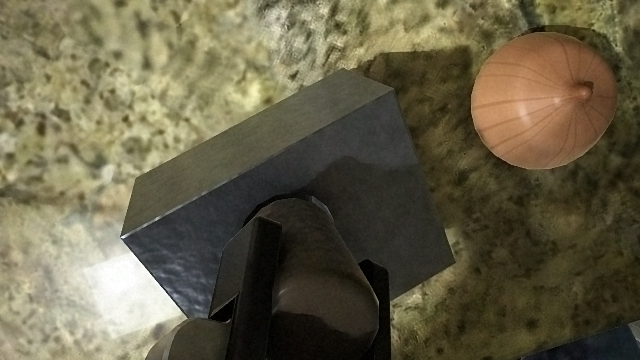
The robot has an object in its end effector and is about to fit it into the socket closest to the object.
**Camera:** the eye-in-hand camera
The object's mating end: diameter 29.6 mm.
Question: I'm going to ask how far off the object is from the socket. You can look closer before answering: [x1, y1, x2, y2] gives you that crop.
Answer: [180, 110, 430, 360]
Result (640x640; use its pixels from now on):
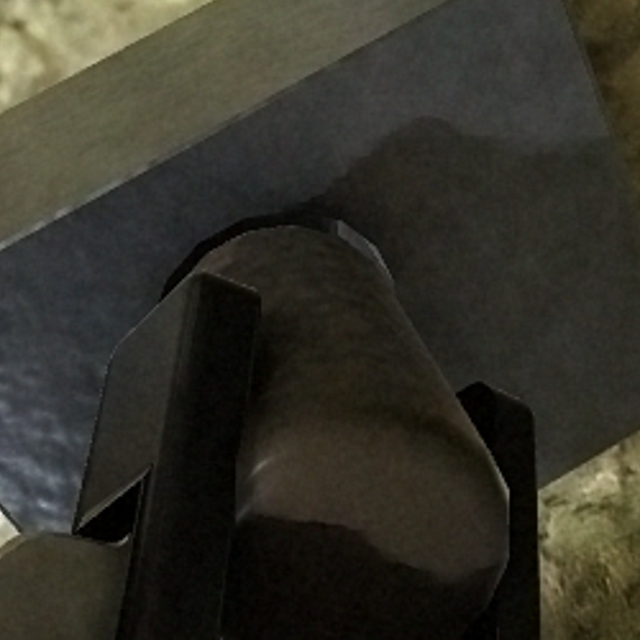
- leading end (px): (275, 321)
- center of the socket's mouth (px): (278, 326)
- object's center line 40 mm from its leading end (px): (348, 517)
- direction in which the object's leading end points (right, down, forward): [-0.24, -0.34, 0.91]
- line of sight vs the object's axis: 29°
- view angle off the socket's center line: 32°
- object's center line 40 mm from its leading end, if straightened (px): (368, 526)
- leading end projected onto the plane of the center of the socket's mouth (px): (272, 314)
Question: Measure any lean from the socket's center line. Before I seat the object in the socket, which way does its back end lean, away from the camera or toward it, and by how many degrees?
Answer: Toward the camera, by 3 degrees.
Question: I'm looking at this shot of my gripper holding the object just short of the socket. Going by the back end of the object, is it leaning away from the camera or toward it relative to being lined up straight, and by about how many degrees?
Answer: Toward the camera, 3°
